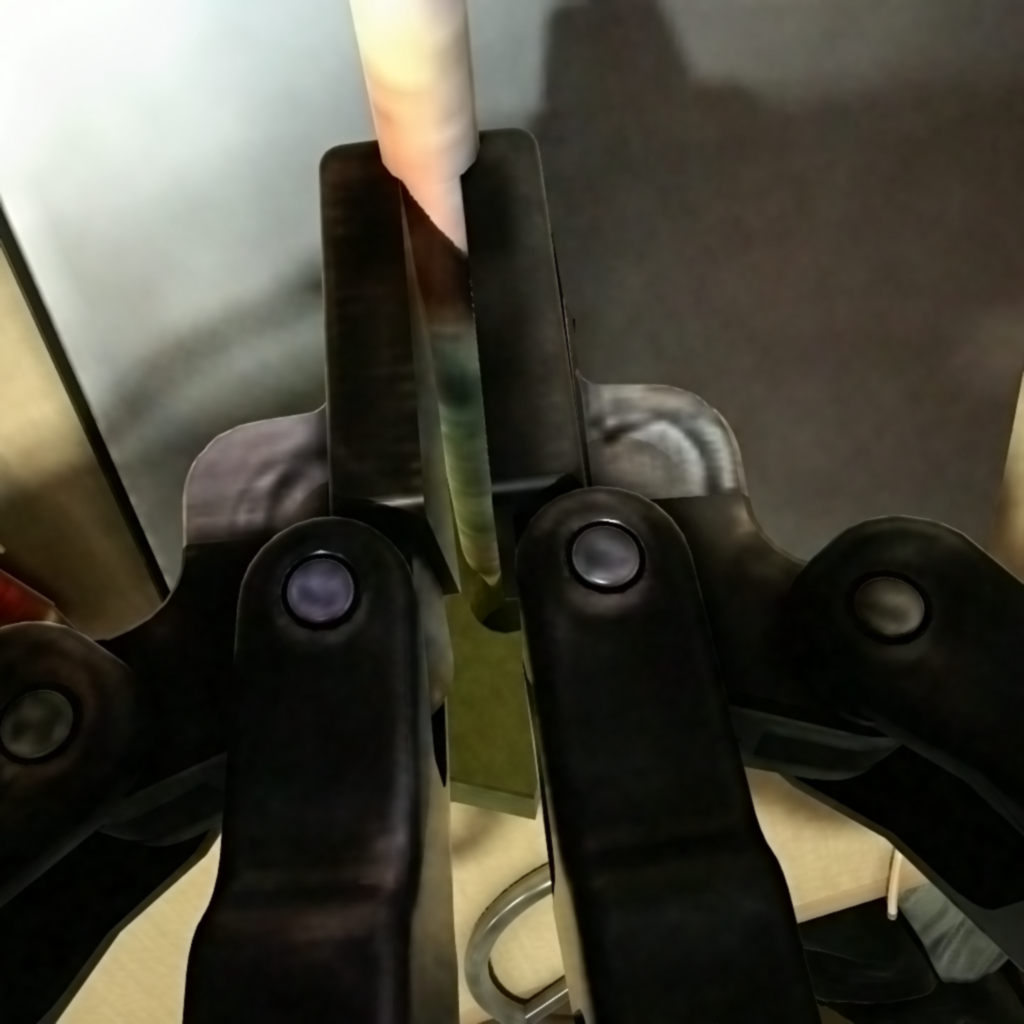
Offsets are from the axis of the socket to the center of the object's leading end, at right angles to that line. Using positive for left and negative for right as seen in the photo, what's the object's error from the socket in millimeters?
+2.2 mm

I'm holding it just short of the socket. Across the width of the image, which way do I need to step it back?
To the right.

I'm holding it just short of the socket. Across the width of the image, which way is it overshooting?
To the left.

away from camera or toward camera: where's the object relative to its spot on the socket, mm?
away from camera, 2.9 mm

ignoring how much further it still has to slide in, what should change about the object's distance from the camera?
make it closer

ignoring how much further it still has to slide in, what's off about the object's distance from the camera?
it's too far

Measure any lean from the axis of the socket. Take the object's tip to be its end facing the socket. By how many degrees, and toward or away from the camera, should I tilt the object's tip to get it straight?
3 degrees, away from the camera.

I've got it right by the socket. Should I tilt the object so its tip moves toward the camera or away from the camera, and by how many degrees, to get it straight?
Tip away from the camera, 3°
